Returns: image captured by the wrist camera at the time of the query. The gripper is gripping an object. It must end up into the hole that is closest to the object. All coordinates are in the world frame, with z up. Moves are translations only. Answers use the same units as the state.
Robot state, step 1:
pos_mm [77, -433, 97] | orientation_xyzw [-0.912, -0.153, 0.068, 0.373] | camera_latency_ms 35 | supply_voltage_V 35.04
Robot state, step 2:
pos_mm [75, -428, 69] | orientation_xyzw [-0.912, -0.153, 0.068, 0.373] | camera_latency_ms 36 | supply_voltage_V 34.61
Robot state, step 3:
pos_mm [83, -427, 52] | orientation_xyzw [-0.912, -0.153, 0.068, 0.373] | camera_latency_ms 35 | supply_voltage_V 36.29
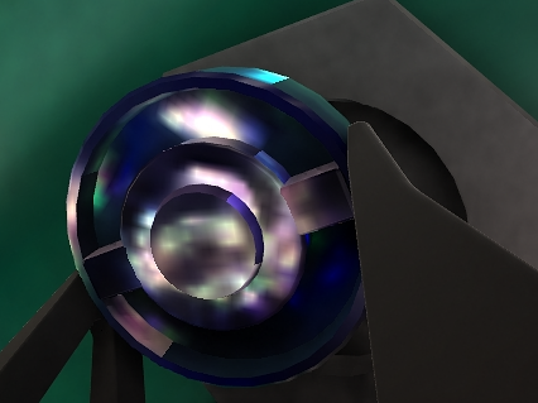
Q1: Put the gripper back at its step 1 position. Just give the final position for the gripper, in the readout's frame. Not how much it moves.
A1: [77, -433, 97]
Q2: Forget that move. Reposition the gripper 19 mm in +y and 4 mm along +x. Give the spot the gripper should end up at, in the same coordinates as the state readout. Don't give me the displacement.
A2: [87, -408, 52]
